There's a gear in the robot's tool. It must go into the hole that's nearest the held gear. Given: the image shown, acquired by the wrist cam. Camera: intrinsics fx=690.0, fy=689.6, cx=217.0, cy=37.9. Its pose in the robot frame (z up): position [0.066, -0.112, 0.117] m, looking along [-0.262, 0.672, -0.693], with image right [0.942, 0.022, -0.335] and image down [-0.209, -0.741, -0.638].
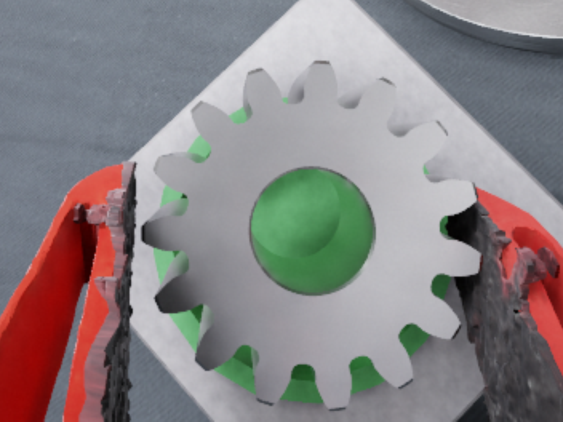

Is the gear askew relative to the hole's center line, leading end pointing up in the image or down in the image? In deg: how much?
Up, 2°
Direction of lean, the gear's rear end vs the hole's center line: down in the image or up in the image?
Down
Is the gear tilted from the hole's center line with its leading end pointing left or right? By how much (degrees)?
Left, 1°
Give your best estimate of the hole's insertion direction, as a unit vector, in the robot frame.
[-0.26, 0.53, -0.81]
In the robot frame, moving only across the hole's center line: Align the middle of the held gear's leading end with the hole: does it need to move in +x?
Yes
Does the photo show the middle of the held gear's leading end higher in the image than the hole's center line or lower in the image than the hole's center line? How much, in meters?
Higher, 0.0062 m
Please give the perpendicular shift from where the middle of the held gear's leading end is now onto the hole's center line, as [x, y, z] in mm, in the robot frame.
[0.8, -5.3, -3.7]
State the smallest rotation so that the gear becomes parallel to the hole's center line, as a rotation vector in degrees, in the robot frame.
[-2, -1, 0]
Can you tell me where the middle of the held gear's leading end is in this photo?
(293, 209)
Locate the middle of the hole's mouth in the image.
(301, 243)
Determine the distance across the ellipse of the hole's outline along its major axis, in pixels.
267 px
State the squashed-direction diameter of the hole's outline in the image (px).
255 px
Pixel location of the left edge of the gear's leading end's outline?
(161, 209)
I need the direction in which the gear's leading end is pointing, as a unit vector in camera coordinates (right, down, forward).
[0.02, 0.15, 0.99]
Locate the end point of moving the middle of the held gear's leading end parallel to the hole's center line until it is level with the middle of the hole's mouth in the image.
(290, 206)
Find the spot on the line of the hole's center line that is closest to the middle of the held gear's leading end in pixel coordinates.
(305, 250)
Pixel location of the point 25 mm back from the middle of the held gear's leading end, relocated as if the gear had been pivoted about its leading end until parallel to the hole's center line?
(306, 223)
